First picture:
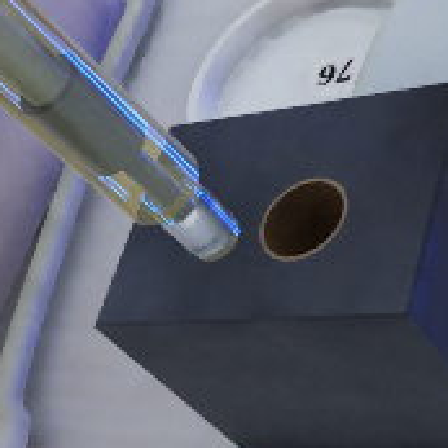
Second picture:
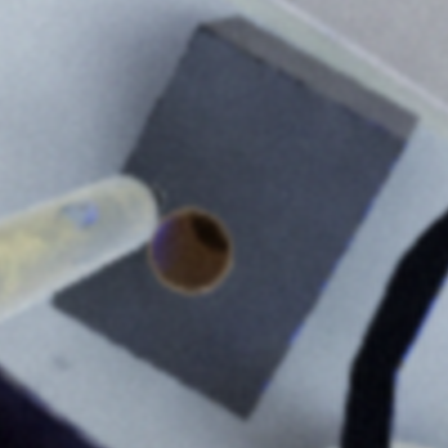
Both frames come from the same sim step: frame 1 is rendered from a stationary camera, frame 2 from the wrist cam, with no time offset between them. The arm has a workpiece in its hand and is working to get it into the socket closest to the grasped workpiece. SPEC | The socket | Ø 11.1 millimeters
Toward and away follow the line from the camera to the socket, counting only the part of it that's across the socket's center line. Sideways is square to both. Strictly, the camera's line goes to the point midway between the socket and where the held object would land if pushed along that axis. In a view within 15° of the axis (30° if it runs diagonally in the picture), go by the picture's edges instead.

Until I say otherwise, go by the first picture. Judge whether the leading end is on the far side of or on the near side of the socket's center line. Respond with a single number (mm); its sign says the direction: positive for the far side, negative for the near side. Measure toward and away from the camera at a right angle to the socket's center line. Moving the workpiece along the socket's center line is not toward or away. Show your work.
The first picture: leading end at (217, 238), socket at (302, 218)
The second picture: leading end at (143, 203), socket at (190, 251)
Let g be the gap along the axis, d the offset away from the first picture's camera, and s the offset to the right in the first picture
s ≈ -9.1 mm
In the first picture it looks 4.7 mm out along the axis: 0.74 g + 0.67 d + 0.03 s = 4.7
In the second picture it looks 0.2 mm out along the axis: 0.24 g - 0.89 d + 0.4 s = 0.2
Solving: g = 8.5 mm, d = -2.0 mm
Answer: -2.0

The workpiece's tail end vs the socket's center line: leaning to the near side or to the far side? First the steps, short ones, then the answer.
If it were straight, the workpiece would be seen about 50° from end-on
It's seen about 48° from end-on
Its tail end leans 50 - 48 = 2° to the near side, so its leading end points to the far side
Answer: near side

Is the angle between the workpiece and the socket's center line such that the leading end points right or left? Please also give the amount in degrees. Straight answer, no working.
2° right

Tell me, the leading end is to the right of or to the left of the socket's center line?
left
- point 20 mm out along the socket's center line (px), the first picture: (215, 117)
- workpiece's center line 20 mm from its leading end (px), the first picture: (112, 142)
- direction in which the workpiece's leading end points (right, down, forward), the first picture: [0.54, 0.49, 0.69]
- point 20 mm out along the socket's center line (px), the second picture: (163, 277)
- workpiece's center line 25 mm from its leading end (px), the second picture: (93, 226)
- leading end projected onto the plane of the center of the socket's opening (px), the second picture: (155, 195)
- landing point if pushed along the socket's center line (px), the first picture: (254, 277)
